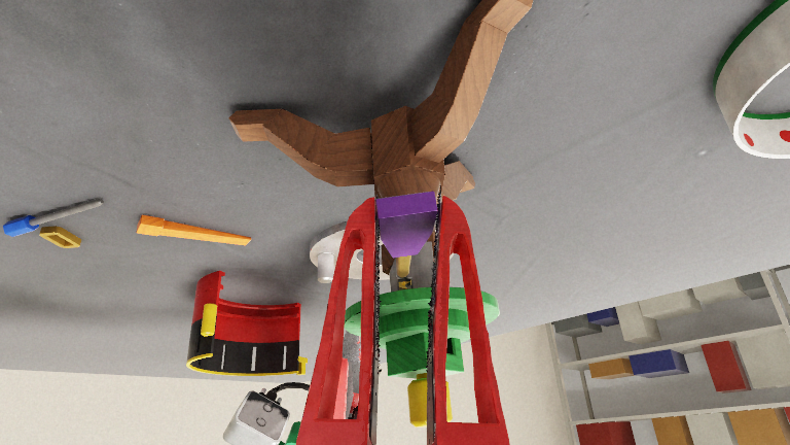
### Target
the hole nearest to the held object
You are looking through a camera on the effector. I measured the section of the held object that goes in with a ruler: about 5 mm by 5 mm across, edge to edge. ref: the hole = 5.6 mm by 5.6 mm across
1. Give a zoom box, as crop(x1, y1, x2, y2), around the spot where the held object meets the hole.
crop(360, 210, 470, 320)
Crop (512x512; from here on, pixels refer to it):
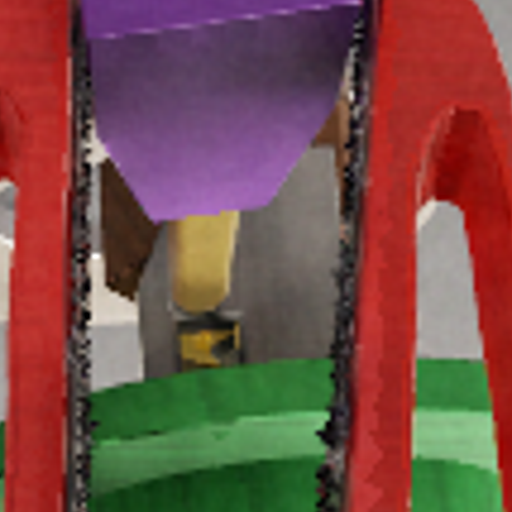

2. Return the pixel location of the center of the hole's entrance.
[210, 346]

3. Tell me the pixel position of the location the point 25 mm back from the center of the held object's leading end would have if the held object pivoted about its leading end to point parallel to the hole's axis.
[205, 178]

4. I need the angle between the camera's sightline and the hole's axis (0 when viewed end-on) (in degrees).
18.5

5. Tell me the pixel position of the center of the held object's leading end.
[197, 287]

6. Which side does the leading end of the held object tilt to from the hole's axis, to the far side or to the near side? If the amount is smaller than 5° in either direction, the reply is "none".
far side

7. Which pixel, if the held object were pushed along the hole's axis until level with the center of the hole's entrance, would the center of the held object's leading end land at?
[194, 324]

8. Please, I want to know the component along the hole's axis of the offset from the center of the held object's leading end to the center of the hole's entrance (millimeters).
10.3

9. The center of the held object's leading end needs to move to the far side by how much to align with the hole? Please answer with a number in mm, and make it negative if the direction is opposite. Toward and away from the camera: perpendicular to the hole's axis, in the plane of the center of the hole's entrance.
-2.0

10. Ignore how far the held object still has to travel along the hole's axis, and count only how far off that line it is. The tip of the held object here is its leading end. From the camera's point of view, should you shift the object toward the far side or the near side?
The near side

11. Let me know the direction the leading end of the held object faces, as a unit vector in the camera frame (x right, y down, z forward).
[0.00, 0.34, 0.94]

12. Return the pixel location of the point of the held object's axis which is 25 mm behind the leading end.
[202, 210]

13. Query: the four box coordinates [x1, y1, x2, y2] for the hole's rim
[176, 314, 244, 378]
